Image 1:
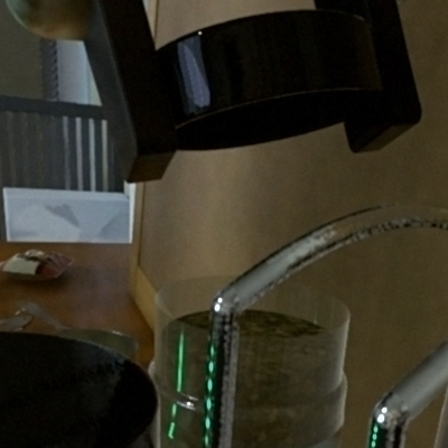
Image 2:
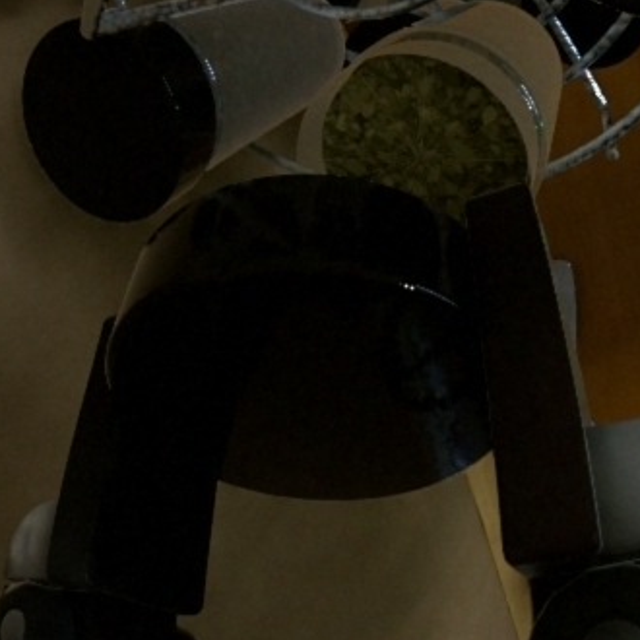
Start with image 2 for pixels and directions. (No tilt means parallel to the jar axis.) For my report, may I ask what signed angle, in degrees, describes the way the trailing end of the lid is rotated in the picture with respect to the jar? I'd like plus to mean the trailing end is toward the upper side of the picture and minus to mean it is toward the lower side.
-12.5°
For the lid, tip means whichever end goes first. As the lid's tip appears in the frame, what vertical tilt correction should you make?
Tip tilted down
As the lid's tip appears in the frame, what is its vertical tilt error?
Tip tilted up
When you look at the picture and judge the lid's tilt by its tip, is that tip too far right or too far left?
The tip is too far left.
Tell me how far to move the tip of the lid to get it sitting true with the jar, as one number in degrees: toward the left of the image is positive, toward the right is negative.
-18.8°
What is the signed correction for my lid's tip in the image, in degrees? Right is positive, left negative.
18.8°
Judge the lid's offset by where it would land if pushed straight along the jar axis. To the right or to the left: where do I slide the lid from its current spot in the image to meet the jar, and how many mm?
To the right, 1 mm
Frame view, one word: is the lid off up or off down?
down
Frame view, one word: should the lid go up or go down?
up
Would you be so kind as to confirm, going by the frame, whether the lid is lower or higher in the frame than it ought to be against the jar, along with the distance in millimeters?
Lower, 7 mm
